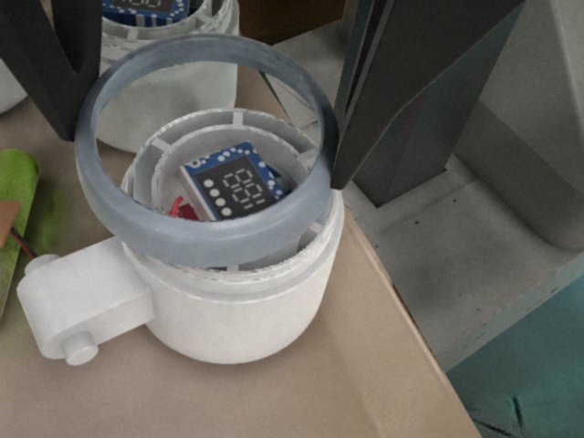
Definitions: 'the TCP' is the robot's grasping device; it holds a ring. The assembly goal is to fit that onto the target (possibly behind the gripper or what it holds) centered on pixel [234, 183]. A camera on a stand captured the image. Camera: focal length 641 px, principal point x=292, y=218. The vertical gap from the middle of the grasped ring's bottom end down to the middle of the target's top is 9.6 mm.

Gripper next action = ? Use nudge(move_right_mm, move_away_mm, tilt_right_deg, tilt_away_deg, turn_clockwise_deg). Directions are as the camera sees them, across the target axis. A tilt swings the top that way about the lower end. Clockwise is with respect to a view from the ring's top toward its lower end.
nudge(5.9, -1.6, 1, 4, 0)
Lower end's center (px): x=210, y=152
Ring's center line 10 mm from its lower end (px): x=209, y=126
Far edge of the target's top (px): x=235, y=105
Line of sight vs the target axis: 36.8°
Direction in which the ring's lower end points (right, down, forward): [-0.09, 0.49, 0.86]
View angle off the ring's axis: 35.5°
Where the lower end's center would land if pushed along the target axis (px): x=210, y=177
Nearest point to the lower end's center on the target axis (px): x=235, y=158
